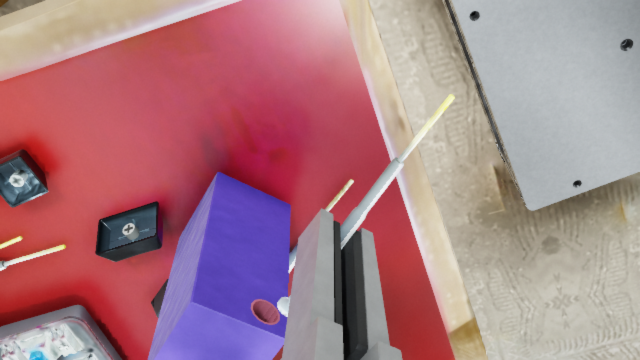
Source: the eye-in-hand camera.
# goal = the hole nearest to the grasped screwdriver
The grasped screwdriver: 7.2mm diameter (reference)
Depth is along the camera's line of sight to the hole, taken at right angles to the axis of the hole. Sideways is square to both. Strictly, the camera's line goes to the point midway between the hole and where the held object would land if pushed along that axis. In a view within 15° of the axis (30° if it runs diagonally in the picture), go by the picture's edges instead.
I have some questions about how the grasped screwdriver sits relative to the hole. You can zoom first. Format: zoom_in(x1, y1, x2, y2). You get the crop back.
zoom_in(220, 260, 320, 360)
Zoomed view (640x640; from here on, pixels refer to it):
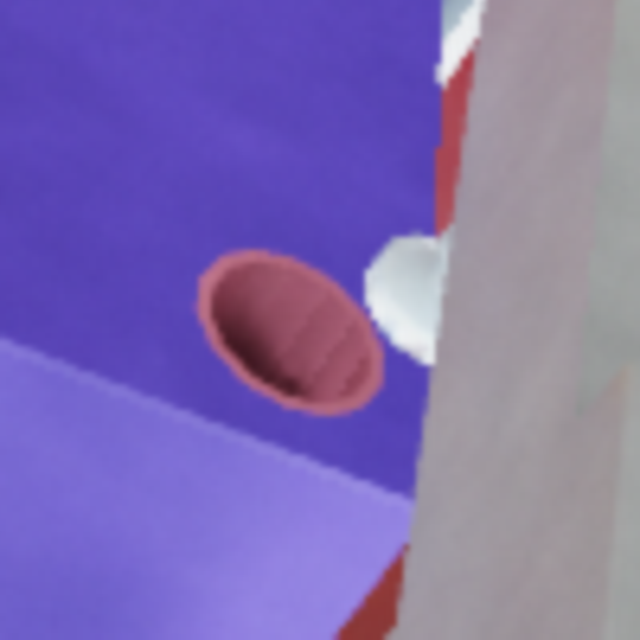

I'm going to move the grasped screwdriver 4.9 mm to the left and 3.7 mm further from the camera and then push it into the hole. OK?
Yes. It's already straight, so go ahead.
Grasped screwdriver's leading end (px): [423, 317]
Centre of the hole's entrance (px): [291, 331]
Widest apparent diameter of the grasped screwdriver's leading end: 145 px
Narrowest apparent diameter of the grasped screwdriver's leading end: 87 px
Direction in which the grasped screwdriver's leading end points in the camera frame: [-0.52, 0.73, 0.44]
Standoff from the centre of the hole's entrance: 8.6 mm
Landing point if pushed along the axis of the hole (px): [341, 429]
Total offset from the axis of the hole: 6.2 mm
